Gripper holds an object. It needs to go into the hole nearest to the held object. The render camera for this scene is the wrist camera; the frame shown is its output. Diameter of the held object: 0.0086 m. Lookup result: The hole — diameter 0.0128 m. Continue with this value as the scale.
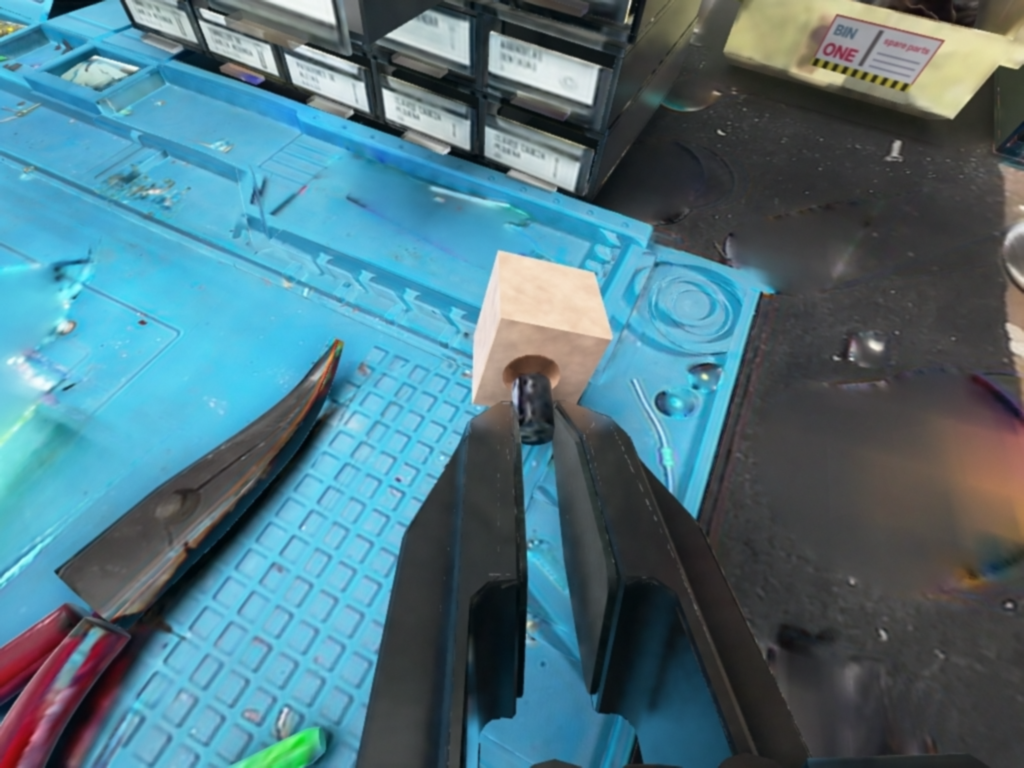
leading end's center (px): (531, 386)
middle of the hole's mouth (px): (531, 376)
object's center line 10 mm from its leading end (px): (534, 424)
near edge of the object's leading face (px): (530, 373)
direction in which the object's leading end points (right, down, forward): [-0.04, -0.77, 0.63]
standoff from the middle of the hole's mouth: 3.0 mm
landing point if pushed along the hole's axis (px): (530, 376)
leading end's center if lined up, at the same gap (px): (532, 386)
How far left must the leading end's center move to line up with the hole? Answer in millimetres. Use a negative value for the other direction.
-0.2
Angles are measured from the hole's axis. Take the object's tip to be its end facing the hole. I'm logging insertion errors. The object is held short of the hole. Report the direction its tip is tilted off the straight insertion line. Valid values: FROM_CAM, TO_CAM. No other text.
TO_CAM
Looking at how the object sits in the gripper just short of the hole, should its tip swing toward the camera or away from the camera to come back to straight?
Its tip should swing 5° away from the camera.
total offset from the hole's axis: 0.2 mm
